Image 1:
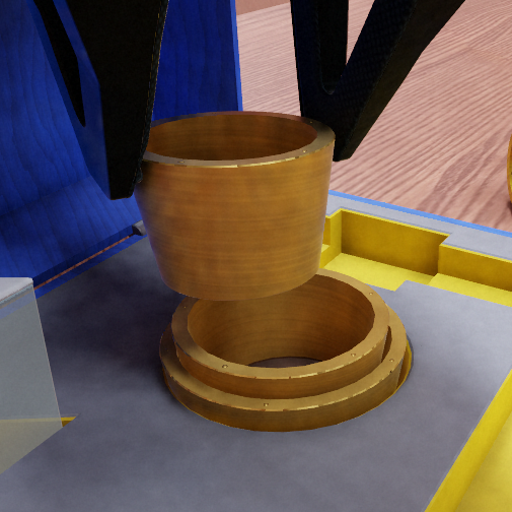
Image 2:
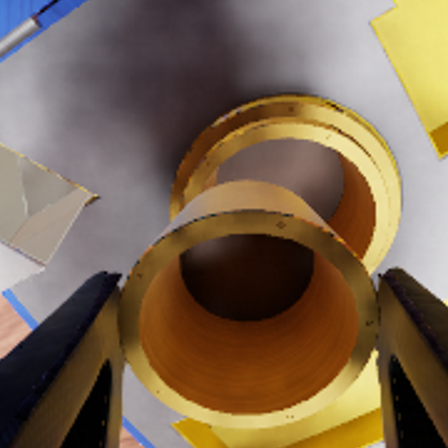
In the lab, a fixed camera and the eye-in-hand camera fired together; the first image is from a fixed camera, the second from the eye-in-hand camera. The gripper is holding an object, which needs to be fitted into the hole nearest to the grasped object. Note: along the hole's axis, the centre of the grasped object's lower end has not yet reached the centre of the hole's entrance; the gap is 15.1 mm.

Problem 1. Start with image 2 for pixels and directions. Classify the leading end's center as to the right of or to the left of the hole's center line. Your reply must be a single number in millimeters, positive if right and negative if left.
-9.2
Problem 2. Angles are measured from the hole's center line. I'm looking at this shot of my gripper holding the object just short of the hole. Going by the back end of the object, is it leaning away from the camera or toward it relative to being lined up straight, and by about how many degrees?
Toward the camera, 5°
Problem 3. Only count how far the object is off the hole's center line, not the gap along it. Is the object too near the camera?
Yes
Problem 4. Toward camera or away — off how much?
1.0 mm toward the camera.
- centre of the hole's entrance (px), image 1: (283, 315)
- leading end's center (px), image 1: (242, 268)
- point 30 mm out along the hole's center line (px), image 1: (278, 199)
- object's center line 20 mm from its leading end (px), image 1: (234, 182)
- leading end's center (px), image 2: (247, 256)
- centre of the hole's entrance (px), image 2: (286, 225)
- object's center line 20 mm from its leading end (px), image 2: (248, 303)
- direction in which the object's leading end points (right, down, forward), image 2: [0.03, -0.20, 0.98]
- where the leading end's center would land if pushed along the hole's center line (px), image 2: (246, 224)
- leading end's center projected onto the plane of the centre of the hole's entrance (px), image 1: (246, 325)
